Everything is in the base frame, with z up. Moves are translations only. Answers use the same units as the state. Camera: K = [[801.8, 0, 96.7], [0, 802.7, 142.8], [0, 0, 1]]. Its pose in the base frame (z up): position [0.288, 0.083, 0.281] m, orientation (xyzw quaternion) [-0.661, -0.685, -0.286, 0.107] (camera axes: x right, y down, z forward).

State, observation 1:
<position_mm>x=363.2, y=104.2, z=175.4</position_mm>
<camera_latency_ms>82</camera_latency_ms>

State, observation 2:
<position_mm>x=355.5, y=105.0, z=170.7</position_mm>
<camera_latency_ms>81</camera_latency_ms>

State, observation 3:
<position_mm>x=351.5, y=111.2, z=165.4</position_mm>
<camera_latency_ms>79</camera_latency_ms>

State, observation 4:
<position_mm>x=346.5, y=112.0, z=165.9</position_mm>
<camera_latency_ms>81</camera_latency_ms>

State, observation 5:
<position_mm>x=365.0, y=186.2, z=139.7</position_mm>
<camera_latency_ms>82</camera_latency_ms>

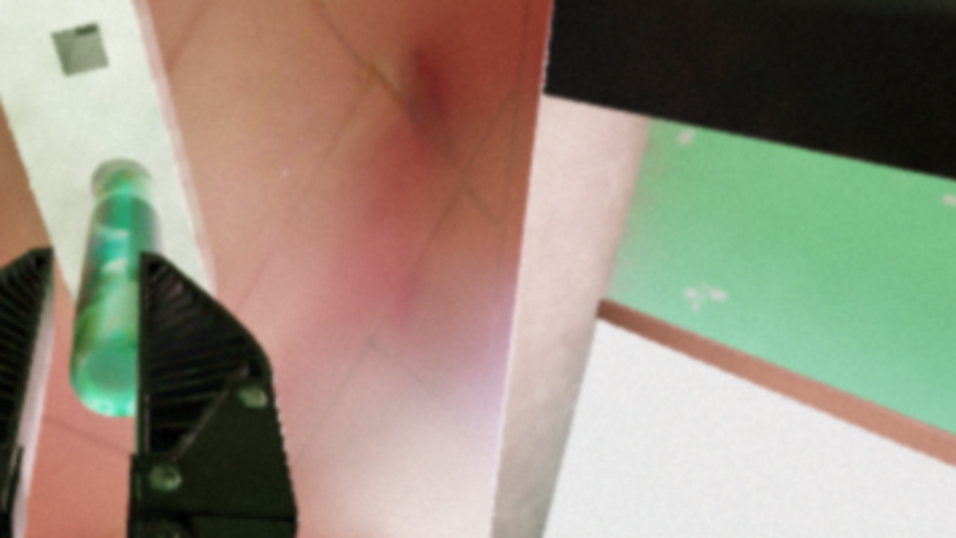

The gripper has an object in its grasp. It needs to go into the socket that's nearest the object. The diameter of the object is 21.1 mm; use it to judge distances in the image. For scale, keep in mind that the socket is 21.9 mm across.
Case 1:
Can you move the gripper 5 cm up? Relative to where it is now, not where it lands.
x=0.0, y=0.0, z=50.0
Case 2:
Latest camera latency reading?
82 ms
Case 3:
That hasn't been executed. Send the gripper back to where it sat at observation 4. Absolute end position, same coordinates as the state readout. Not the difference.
x=346.5, y=112.0, z=165.9
